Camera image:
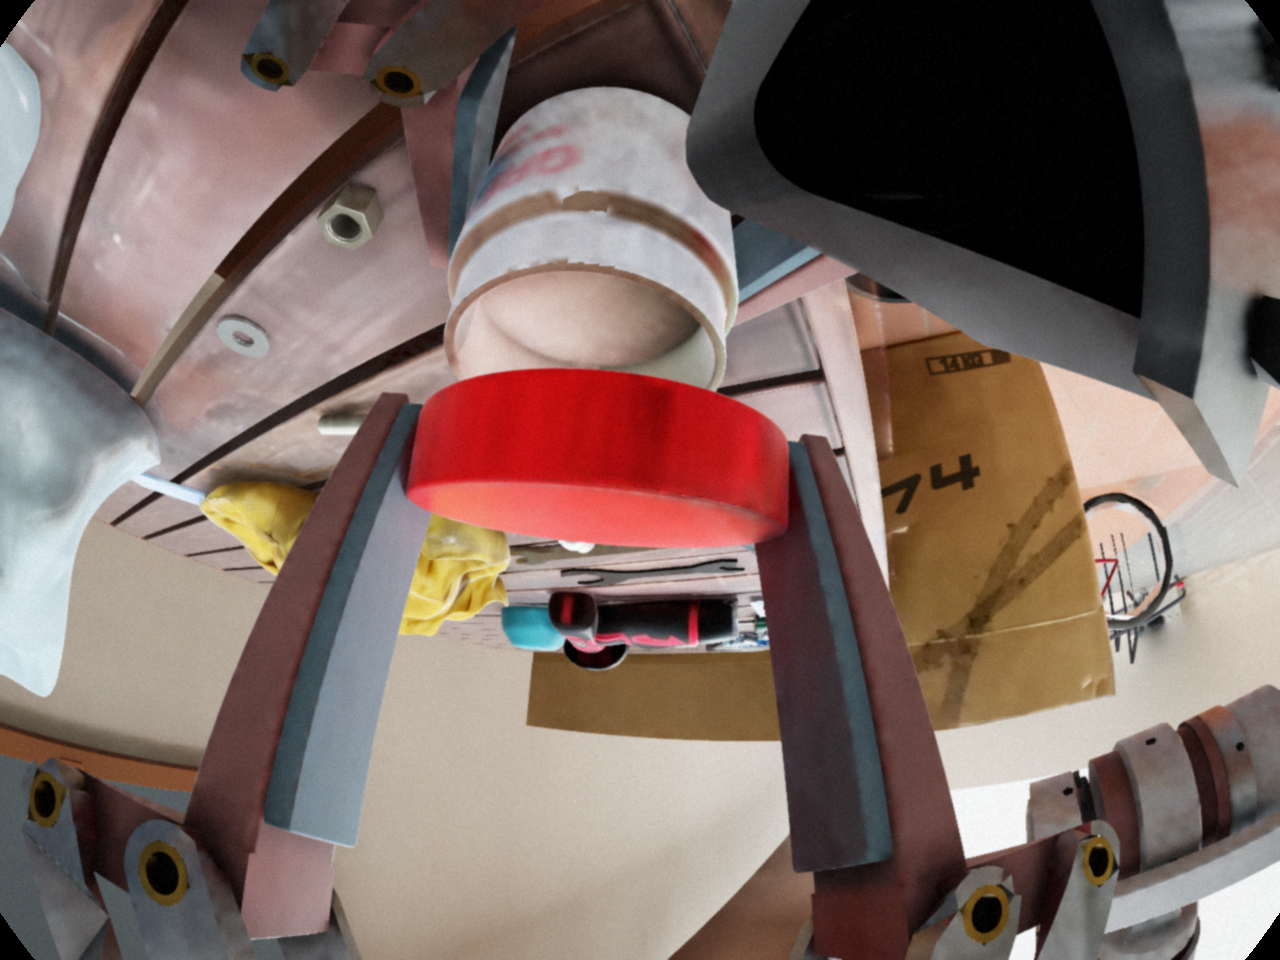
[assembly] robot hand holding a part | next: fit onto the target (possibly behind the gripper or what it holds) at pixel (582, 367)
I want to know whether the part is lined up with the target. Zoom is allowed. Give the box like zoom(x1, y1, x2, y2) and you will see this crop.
zoom(260, 40, 900, 680)
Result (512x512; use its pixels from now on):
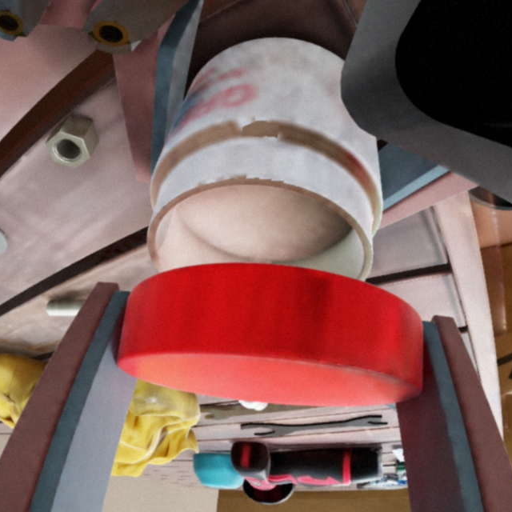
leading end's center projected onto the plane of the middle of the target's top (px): (280, 249)
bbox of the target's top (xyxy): [146, 179, 372, 317]
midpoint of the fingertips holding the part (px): (273, 326)
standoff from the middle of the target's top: 17.9 mm
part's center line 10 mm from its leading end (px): (269, 374)

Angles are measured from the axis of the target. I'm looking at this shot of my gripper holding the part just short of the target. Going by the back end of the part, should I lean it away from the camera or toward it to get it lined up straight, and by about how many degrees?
Toward the camera, 11°

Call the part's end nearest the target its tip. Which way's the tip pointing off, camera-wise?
Toward the camera.

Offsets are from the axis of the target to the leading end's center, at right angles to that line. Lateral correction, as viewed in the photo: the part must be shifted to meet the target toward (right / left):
Left

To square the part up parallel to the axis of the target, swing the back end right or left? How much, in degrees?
0°
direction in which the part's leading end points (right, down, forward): [0.07, -0.97, 0.23]
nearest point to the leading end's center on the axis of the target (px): (249, 333)

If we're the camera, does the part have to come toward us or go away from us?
away from us
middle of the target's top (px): (258, 262)
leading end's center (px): (274, 323)
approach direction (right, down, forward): [0.04, -0.91, 0.41]
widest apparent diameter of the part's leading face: 295 px
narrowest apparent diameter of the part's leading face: 92 px
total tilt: 11°
